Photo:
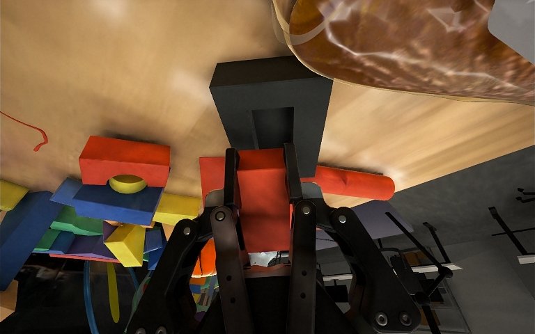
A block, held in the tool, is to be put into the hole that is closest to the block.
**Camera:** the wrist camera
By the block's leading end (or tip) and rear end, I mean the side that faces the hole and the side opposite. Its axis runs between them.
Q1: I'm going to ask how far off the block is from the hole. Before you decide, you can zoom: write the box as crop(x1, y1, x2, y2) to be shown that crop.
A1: crop(140, 40, 370, 270)
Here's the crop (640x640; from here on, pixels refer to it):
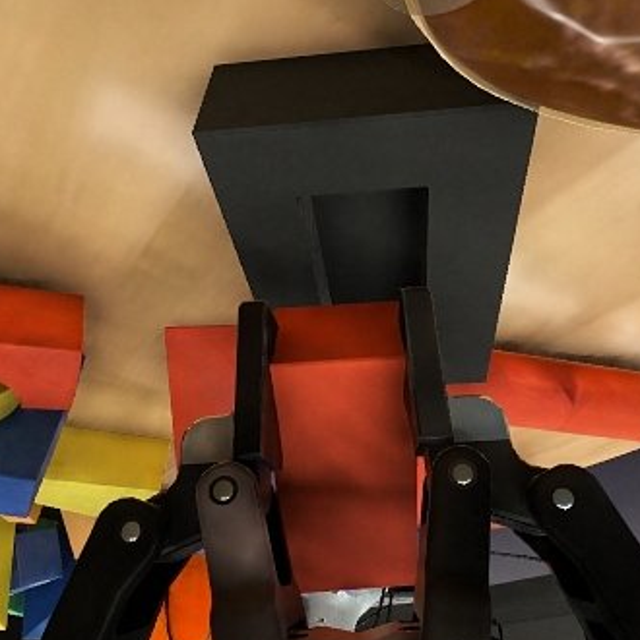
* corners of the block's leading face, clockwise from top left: (273, 307), (398, 299), (401, 498), (298, 505)
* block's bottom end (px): (343, 412)

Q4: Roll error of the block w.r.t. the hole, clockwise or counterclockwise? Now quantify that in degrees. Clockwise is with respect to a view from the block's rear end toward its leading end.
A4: clockwise, 3.4 degrees

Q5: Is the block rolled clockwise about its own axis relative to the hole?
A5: yes

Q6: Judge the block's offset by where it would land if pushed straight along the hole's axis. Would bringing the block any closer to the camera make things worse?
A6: No
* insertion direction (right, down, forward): [0.00, -0.81, 0.59]
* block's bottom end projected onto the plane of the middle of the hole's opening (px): (344, 319)
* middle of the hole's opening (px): (371, 284)
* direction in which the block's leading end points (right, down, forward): [-0.05, -0.43, 0.90]

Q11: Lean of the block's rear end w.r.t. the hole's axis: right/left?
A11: right

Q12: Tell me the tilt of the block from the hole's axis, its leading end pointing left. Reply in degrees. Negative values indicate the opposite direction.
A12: 2.8
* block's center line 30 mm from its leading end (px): (346, 470)

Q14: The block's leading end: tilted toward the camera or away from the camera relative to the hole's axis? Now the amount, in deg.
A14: away, 28.3 degrees

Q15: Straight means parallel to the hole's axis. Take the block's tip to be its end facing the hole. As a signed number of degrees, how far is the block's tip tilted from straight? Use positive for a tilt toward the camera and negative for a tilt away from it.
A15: -28.3°
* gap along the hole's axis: 3.91 cm
